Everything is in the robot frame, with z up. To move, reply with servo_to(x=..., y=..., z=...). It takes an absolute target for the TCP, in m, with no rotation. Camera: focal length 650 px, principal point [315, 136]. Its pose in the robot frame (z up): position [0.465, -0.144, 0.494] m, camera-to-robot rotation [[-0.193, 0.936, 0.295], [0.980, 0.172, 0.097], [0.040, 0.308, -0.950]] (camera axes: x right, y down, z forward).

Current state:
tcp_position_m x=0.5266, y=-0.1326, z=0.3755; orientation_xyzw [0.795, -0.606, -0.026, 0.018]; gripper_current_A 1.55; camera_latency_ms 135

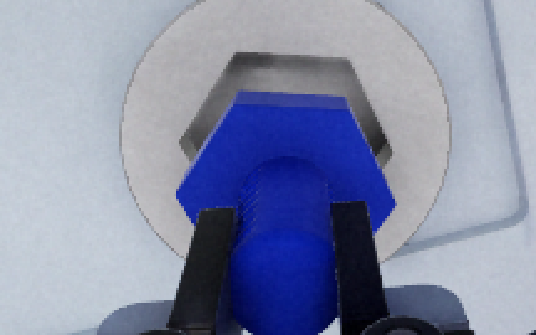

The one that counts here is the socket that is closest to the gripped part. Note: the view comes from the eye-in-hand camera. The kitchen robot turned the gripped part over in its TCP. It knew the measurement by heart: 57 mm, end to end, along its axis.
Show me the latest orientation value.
[0.795, -0.606, -0.026, 0.018]
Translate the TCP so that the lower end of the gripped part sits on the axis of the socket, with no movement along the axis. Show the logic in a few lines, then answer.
Now at x=0.5266, y=-0.1326, z=0.3755
Move by x=-0.0045, y=-0.0008, z=0.0000
x: 0.5266 - 0.0045 = 0.5221
y: -0.1326 - 0.0008 = -0.1334
z: 0.3755 + 0.0000 = 0.3755
So: servo_to(x=0.5221, y=-0.1334, z=0.3755)
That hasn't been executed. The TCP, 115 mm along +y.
servo_to(x=0.5266, y=-0.0176, z=0.3755)
